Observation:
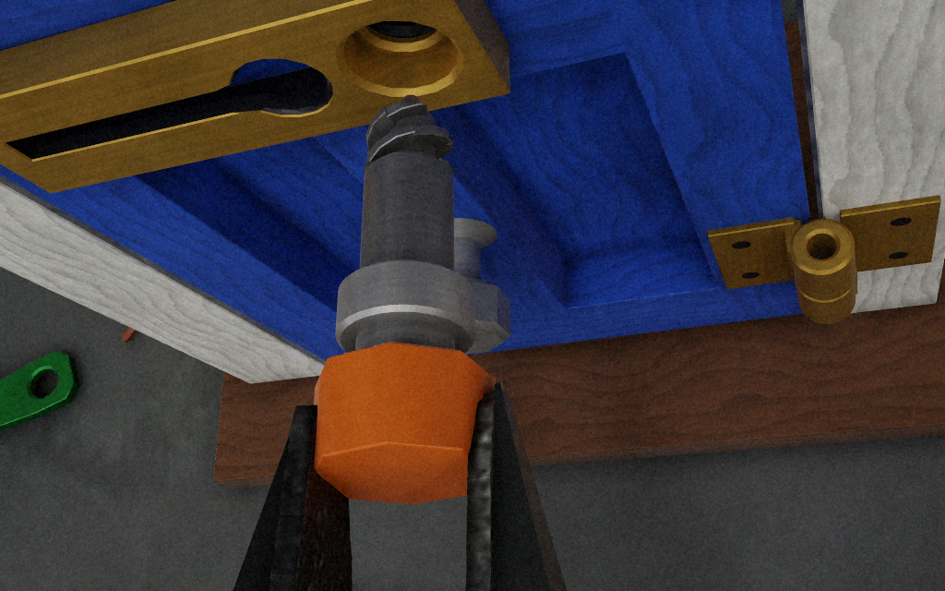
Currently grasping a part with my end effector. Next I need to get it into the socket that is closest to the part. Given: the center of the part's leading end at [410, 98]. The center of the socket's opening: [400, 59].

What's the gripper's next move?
Swing the part's back end 7 degrees to the far side, pivoting on its leading end. Move the part 9.5 mm to the far side. Then push it straight in.

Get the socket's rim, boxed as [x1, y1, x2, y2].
[342, 23, 457, 91]

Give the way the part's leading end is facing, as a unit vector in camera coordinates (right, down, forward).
[-0.01, -0.87, 0.48]

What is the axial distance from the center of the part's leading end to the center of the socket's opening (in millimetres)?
13.2 mm

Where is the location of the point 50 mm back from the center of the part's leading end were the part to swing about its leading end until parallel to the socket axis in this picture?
[403, 449]
